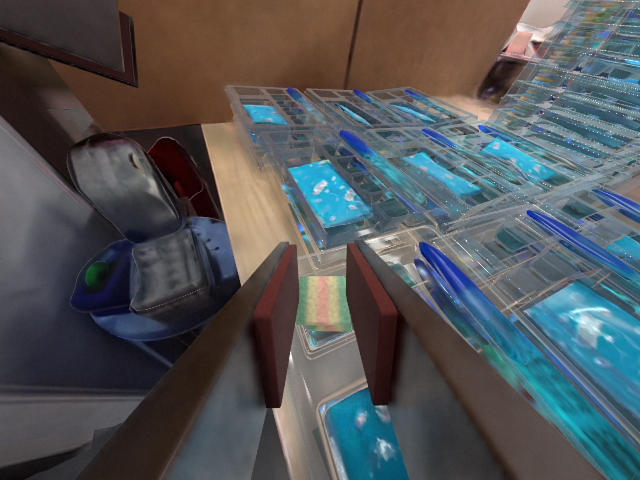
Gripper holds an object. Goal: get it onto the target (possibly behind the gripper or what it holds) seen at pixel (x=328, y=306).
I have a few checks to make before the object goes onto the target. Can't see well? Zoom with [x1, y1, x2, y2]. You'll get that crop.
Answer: [240, 250, 370, 380]
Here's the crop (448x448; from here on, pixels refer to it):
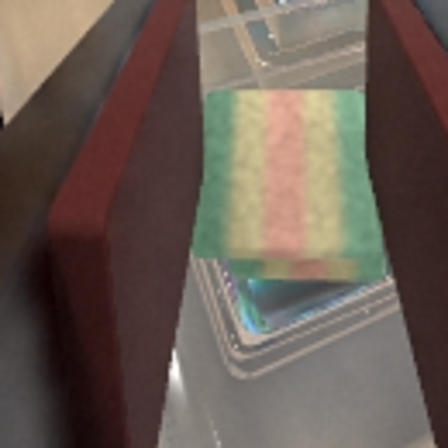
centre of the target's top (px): (306, 193)
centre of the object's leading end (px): (285, 173)
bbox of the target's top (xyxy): [229, 119, 388, 277]
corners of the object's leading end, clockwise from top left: (207, 101), (362, 101), (381, 261), (190, 261)
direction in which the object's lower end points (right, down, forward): [0.01, 0.76, 0.65]
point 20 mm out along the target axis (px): (330, 129)
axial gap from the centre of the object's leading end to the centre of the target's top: 14.1 mm
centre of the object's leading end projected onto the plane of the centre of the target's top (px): (273, 214)
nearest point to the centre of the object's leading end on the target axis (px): (322, 151)

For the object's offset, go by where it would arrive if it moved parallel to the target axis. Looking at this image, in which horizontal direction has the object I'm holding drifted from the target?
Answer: To the left.

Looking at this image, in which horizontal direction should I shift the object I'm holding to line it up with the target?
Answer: To the right.

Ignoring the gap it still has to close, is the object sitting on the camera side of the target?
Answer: Yes

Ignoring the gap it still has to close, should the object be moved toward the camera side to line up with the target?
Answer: No

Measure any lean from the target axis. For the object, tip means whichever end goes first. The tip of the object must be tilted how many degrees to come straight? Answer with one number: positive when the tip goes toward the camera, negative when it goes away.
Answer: -7°

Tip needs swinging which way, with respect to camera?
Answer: Away from the camera.

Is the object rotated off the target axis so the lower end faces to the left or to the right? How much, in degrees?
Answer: 9° right

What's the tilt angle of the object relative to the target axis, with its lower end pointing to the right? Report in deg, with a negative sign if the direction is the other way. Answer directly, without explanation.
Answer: 9

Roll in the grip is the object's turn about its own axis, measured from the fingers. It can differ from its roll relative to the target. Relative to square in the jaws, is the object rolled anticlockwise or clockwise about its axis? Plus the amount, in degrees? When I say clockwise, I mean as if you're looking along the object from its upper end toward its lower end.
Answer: 1° clockwise
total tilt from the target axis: 12°
